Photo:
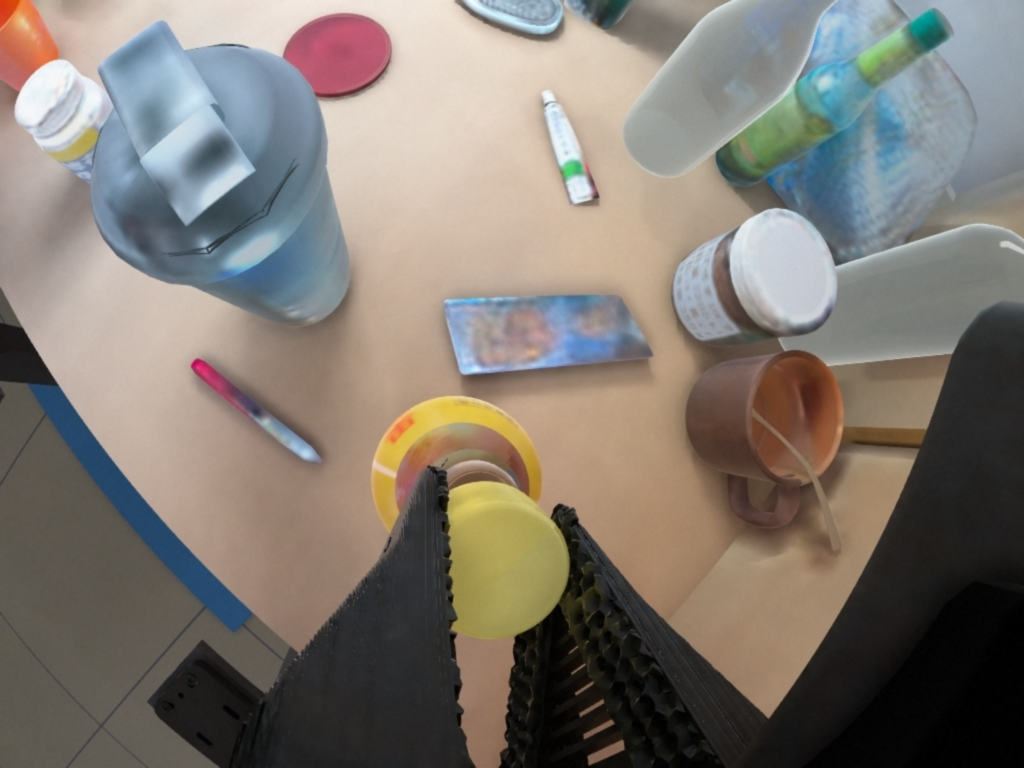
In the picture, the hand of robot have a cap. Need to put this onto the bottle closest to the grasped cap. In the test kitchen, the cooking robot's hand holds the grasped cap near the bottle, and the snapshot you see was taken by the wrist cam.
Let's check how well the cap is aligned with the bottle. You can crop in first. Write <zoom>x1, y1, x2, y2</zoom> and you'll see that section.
<zoom>350, 430, 570, 650</zoom>
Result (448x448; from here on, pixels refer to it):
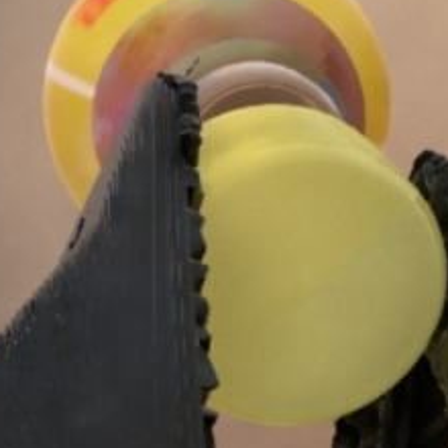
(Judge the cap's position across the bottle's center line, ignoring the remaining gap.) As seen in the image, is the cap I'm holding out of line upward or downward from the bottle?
downward
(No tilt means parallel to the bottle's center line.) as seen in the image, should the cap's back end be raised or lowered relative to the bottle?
it should be raised.
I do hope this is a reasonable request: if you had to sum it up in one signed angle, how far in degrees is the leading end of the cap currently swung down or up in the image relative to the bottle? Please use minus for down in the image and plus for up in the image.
+4°
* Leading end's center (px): x=269, y=239
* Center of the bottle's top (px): x=262, y=162
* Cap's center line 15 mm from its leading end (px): x=298, y=288
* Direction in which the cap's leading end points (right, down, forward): [-0.24, -0.02, 0.97]
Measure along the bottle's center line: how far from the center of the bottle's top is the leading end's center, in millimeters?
Unclear from nearly end-on: probably 25 to 41 mm. A side view would settle it.
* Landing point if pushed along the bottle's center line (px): x=232, y=176
